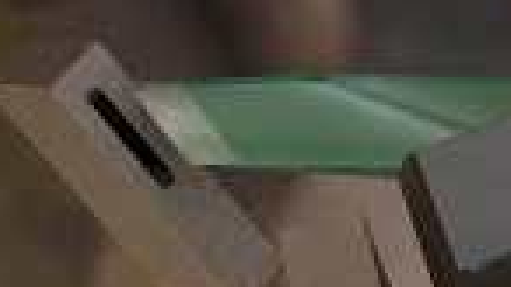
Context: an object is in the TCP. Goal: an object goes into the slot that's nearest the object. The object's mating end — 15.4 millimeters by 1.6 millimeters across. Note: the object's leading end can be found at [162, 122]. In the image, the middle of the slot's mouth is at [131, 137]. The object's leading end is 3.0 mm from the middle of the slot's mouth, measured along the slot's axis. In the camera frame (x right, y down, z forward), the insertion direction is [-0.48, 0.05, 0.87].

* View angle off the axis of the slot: 22°
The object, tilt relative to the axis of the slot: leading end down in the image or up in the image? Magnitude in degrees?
1° down
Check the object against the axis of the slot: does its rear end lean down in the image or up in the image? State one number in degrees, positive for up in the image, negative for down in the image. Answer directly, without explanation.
1
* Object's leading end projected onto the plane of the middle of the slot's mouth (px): [154, 121]
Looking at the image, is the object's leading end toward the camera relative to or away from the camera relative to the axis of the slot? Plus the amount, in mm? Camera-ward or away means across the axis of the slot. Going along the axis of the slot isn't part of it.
3.3 mm away
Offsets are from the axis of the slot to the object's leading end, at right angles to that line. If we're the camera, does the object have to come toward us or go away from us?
toward us
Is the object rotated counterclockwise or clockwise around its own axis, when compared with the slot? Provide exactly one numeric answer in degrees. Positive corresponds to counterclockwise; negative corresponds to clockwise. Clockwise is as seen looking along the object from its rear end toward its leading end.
-2
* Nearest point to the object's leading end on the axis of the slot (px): [139, 138]
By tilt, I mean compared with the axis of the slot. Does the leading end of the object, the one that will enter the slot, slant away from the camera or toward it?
toward
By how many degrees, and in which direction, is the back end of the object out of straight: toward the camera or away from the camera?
3°, away from the camera
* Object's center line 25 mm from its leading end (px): [244, 125]
